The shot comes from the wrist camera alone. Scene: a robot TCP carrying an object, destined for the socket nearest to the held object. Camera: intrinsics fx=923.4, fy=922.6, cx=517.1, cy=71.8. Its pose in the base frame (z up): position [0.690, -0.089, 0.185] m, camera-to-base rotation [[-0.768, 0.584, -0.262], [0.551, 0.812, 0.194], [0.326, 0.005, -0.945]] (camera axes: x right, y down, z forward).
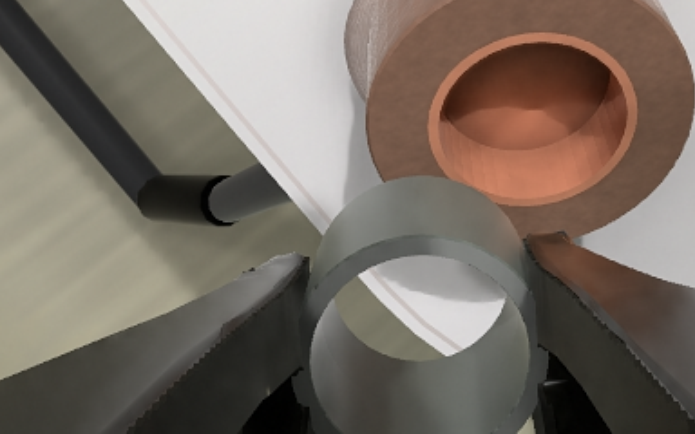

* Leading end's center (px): (421, 277)
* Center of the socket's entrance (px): (533, 124)
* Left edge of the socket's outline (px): (439, 137)
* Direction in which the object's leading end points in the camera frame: [-0.10, -0.16, 0.98]
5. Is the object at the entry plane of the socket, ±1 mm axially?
No
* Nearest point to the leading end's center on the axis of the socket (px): (568, 272)
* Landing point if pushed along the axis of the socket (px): (414, 125)
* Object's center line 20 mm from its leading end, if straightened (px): (427, 413)
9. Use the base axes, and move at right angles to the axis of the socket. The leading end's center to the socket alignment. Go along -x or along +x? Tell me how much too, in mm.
-x, 14.7 mm
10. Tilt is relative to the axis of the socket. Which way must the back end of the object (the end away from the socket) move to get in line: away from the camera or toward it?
Away from the camera
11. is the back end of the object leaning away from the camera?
no
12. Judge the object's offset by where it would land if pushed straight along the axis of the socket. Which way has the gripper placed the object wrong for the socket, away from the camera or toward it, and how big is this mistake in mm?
Toward the camera, 2.9 mm.
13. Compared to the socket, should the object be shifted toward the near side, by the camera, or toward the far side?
Toward the far side, 2.9 mm.
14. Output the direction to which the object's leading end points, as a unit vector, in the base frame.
[-0.27, 0.00, -0.96]
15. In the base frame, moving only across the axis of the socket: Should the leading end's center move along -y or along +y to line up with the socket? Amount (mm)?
+y, 10.5 mm
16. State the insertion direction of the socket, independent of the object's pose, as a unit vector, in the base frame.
[-0.44, -0.33, -0.84]
